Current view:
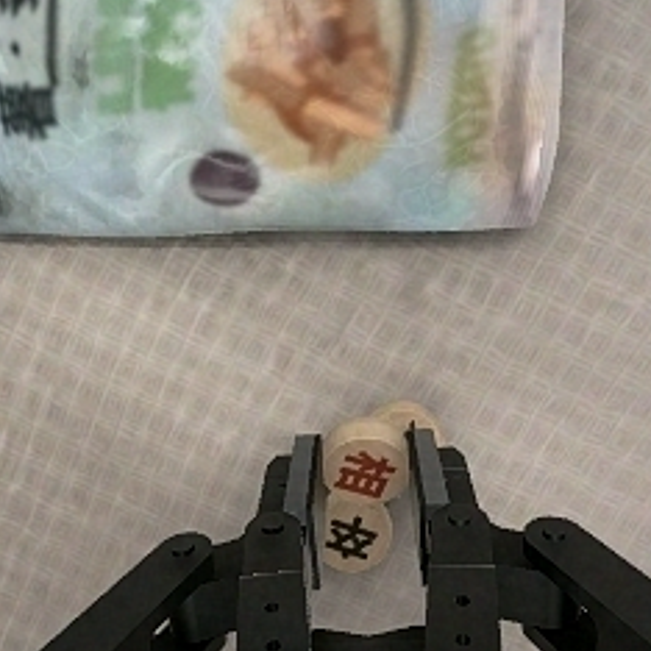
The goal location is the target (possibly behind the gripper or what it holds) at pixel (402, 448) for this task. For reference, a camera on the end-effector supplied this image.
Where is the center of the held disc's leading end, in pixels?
[365, 448]
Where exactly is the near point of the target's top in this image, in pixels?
[397, 410]
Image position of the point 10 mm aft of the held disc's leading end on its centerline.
[365, 472]
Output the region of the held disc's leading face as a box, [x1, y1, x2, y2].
[322, 413, 408, 481]
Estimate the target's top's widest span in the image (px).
81 px
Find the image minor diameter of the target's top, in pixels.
76 px
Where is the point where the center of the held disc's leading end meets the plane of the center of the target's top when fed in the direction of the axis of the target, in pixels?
[364, 436]
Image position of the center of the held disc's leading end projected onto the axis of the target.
[405, 460]
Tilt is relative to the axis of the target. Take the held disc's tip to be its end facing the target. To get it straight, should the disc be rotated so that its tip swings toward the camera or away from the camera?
Away from the camera
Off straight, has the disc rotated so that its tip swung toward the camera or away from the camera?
Toward the camera
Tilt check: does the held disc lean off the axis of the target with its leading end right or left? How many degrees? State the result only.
right, 2 degrees
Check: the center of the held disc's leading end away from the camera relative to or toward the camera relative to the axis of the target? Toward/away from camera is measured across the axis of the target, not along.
toward
